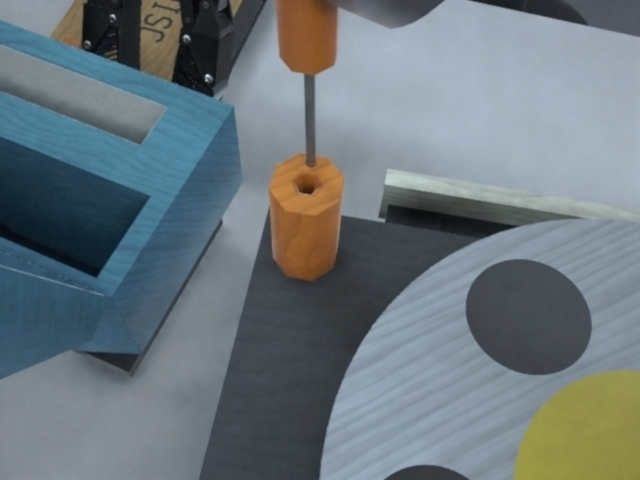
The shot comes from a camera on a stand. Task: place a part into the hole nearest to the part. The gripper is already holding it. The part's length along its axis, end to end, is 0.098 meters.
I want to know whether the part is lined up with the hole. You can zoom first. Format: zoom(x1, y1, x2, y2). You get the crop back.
zoom(240, 100, 360, 220)
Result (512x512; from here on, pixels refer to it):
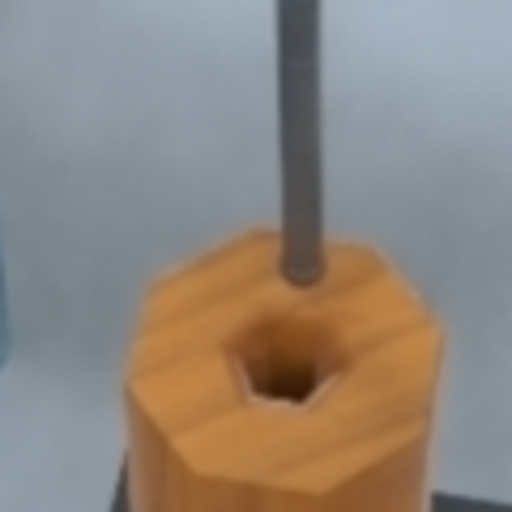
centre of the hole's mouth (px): [285, 355]
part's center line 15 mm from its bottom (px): [301, 152]
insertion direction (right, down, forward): [-0.03, 0.49, 0.87]
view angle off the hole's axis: 34°
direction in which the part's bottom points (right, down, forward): [0.00, 0.48, 0.88]
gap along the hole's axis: 1.3 mm
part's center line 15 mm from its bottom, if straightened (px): [306, 150]
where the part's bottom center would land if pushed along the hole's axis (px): [302, 288]
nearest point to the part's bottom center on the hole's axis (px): [286, 345]
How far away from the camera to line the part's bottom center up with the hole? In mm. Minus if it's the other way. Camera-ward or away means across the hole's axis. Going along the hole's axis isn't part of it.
-5.9
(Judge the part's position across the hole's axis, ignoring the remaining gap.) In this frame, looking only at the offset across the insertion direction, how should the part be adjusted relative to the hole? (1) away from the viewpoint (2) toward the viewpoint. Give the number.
2
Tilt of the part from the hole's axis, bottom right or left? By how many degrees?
2° right
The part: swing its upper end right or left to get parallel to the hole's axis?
right
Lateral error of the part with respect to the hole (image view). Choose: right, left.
Right
